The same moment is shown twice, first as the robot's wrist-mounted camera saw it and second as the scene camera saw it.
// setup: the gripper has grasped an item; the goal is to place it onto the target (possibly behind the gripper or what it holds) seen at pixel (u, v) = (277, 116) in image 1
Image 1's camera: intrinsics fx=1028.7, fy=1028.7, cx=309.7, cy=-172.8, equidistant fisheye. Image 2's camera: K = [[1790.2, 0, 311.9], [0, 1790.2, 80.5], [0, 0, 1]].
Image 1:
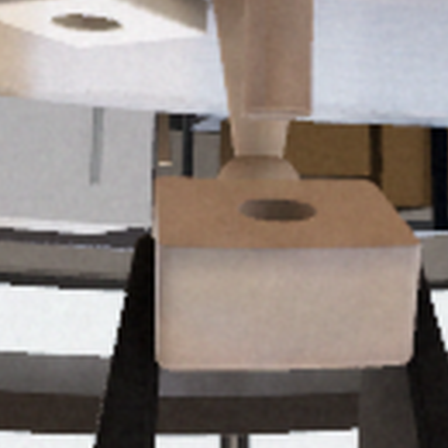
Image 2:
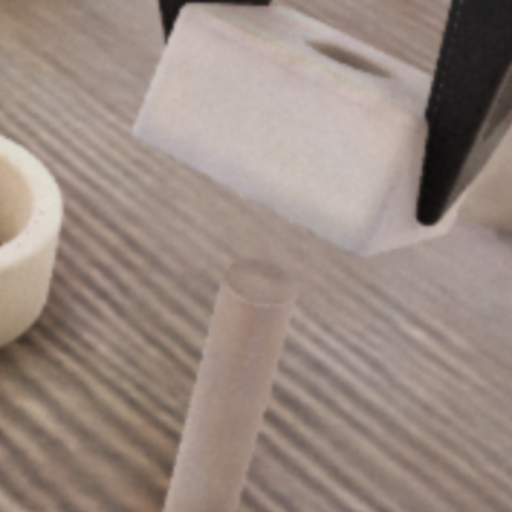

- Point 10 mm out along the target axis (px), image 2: (280,209)
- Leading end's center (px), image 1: (278,209)
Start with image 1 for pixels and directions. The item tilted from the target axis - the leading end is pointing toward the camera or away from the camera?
Toward
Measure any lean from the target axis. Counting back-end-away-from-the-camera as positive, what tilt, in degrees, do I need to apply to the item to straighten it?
-21 degrees
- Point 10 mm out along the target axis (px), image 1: (276,196)
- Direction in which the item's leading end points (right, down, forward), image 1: [0.05, -1.00, 0.07]
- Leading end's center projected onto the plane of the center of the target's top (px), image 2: (272,266)
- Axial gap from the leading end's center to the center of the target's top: 0.0114 m
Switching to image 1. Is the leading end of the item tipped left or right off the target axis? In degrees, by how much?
Right, 2 deg
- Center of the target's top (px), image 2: (261,280)
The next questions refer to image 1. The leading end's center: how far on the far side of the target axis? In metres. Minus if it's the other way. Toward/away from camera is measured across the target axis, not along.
0.0032
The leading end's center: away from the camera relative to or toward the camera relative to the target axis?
Away
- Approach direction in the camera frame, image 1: [0.00, -0.91, 0.42]
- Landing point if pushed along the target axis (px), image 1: (278,120)
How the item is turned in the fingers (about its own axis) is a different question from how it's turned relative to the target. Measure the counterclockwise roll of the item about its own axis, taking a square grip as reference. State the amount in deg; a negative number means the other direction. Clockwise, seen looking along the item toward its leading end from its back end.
0
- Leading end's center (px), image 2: (293,185)
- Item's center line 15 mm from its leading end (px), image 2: (344,62)
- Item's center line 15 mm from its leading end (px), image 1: (272,319)
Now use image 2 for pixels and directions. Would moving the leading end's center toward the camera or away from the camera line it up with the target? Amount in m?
Toward, 0.0032 m
